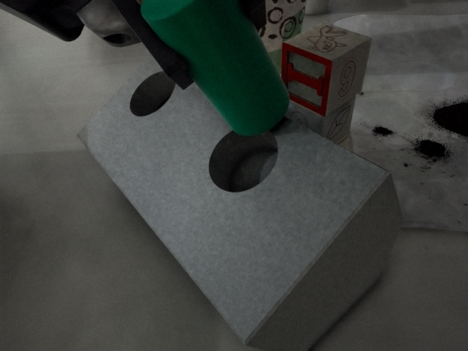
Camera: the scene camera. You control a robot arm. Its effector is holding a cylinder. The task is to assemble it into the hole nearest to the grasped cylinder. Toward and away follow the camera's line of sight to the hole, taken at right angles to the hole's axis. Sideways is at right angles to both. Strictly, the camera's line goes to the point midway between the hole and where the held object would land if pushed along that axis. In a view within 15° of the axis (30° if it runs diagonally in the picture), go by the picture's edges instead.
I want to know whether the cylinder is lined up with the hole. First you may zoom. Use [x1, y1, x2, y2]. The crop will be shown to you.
[110, 0, 390, 280]
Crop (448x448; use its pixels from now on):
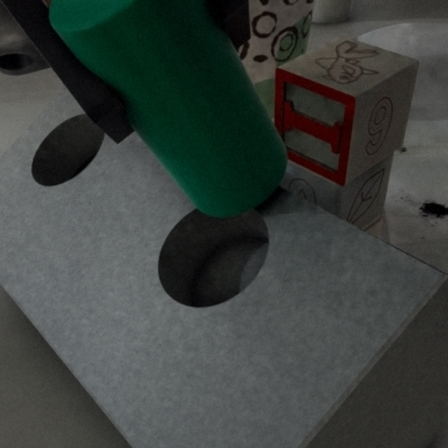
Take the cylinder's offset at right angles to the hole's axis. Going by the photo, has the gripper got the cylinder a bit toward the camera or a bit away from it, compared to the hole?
A bit away from the camera, 14.7 mm.
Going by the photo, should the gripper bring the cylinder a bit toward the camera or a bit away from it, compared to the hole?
A bit toward the camera, 14.7 mm.
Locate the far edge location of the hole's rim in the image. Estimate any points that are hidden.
[186, 215]
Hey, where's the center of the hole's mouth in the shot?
[211, 251]
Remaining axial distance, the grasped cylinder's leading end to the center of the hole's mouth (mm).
1.9 mm
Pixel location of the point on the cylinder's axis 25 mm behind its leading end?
[193, 106]
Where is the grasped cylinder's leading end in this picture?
[237, 173]
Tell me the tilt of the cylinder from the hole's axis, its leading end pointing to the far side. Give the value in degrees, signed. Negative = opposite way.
-1
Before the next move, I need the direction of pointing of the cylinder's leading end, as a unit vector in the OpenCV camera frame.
[0.46, 0.48, 0.75]
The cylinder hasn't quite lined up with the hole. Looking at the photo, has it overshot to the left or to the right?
It has overshot to the right.
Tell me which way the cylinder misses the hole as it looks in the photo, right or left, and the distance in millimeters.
Right, 17.6 millimeters
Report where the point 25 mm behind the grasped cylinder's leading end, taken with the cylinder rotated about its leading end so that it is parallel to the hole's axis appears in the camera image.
[193, 107]
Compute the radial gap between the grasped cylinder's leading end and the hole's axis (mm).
22.9
